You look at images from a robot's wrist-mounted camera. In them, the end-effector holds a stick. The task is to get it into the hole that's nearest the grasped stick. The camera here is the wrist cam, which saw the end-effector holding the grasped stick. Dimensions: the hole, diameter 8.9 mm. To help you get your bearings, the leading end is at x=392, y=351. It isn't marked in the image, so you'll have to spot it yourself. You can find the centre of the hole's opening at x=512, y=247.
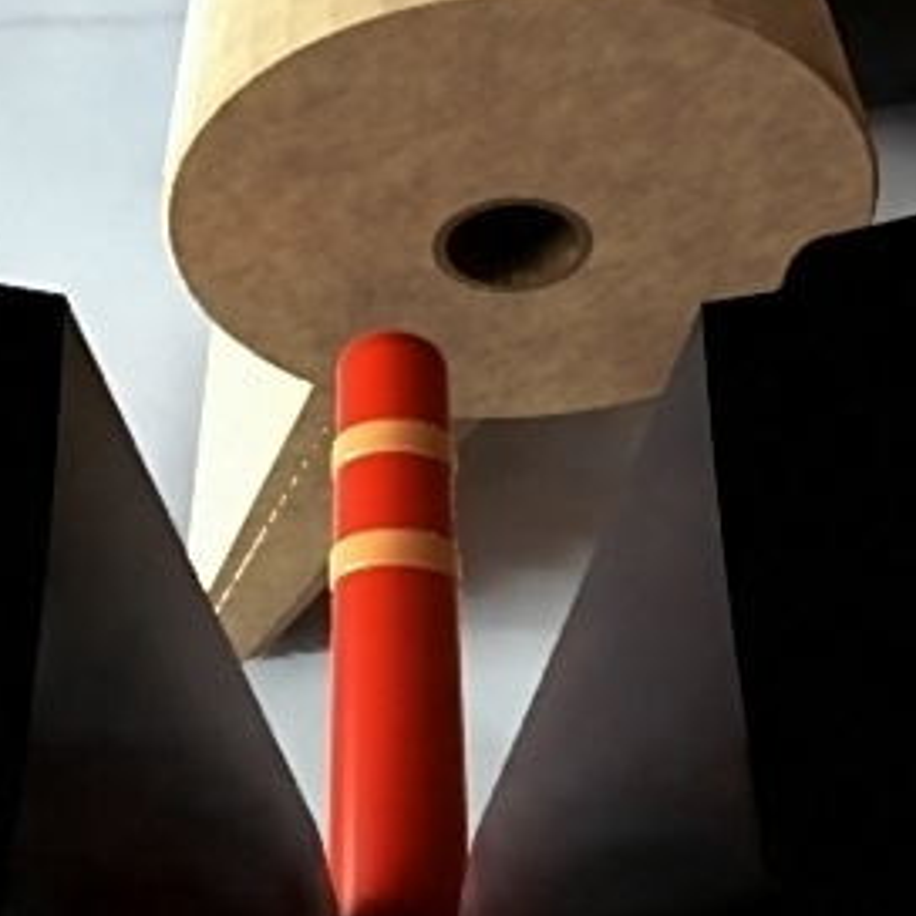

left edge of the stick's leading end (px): x=338, y=352
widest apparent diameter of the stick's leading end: 110 px
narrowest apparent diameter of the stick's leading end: 57 px
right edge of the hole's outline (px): x=581, y=244
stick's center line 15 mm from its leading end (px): x=395, y=577
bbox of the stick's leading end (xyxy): [338, 321, 447, 378]
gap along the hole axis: 5.7 mm
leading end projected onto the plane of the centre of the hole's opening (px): x=392, y=278

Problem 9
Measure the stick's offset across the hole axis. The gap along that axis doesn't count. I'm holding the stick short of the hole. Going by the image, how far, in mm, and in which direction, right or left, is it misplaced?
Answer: 8.2 mm, left

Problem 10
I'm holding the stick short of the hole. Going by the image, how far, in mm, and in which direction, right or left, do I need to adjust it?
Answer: 8.2 mm, right

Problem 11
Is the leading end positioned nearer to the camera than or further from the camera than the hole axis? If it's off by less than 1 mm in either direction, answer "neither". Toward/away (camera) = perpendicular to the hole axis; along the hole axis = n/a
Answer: further

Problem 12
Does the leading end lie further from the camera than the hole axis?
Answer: yes
